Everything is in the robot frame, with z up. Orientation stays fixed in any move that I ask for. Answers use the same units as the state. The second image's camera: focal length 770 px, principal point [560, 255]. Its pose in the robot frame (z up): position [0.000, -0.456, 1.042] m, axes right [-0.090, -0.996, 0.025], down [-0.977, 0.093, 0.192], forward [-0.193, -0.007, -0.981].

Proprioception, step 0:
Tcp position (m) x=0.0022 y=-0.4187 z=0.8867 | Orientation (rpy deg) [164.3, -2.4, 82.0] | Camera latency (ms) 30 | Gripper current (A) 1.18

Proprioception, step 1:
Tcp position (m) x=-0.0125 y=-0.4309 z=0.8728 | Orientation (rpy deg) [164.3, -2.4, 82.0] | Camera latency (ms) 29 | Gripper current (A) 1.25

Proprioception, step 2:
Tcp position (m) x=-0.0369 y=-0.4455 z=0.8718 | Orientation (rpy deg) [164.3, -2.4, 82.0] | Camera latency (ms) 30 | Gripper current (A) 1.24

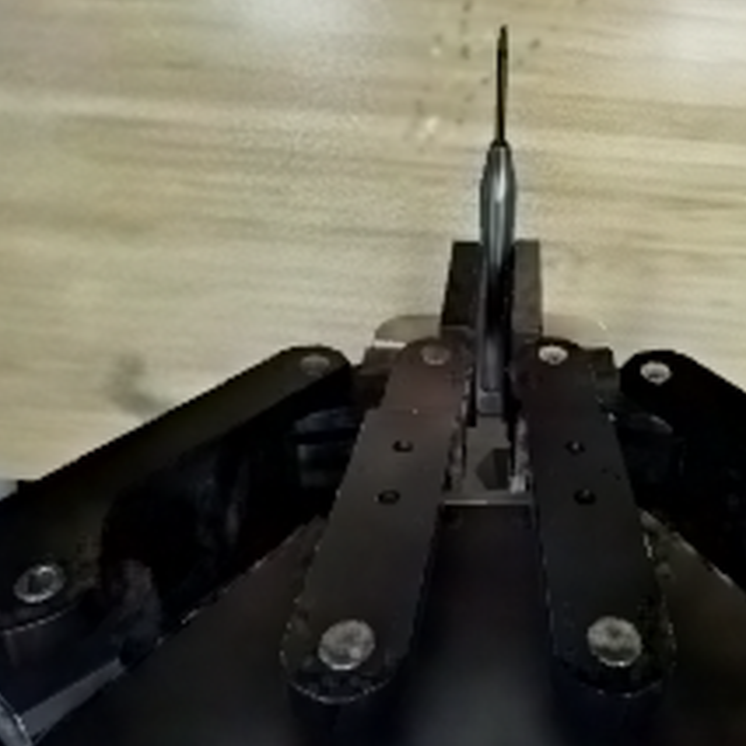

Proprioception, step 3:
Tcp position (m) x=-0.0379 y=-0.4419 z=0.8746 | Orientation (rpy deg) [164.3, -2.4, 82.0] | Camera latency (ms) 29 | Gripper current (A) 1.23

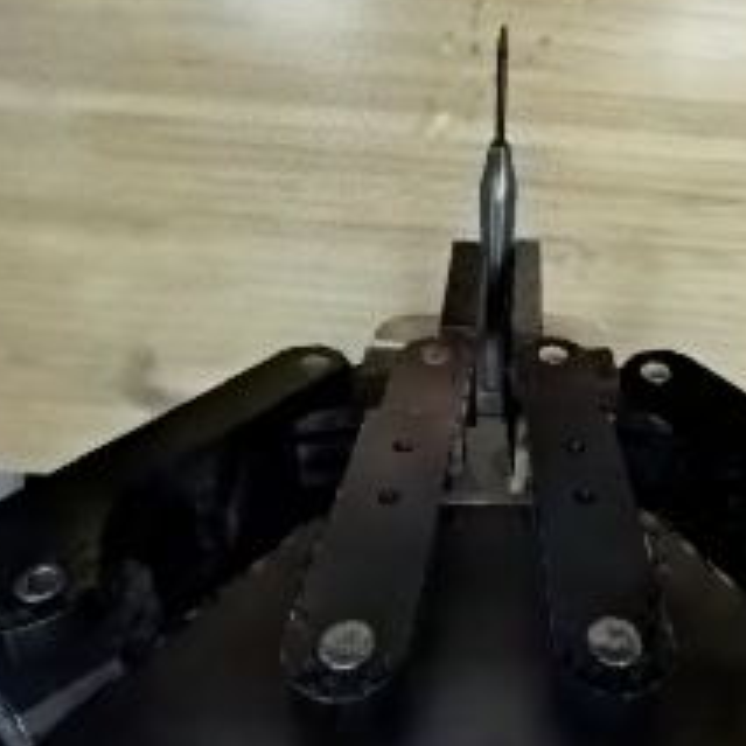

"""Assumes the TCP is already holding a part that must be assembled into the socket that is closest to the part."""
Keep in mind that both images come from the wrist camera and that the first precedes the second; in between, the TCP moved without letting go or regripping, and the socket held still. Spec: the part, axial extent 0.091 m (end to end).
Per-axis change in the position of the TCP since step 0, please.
x=-0.0401 y=-0.0232 z=-0.0121

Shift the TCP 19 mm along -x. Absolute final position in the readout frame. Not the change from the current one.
x=-0.0569 y=-0.4419 z=0.8746
